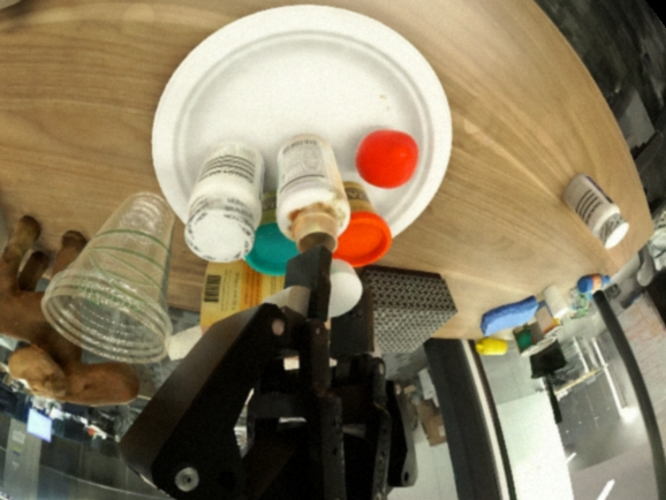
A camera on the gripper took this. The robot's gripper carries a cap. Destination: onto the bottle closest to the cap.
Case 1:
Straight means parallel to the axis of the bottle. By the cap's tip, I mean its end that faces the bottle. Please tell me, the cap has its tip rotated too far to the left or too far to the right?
Too far to the left.
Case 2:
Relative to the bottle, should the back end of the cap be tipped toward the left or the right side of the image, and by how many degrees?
Toward the left side, 12 degrees
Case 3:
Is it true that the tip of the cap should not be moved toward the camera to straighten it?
No
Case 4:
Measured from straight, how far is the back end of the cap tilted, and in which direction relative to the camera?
14°, toward the camera
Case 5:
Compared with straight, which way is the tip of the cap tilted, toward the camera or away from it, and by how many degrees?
Away from the camera, 14°
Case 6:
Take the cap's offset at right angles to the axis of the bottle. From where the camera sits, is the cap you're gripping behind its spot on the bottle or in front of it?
Behind
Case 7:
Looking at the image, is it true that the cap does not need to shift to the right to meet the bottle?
Yes
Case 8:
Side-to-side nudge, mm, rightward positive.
-3.1 mm
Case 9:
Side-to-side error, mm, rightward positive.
3.1 mm
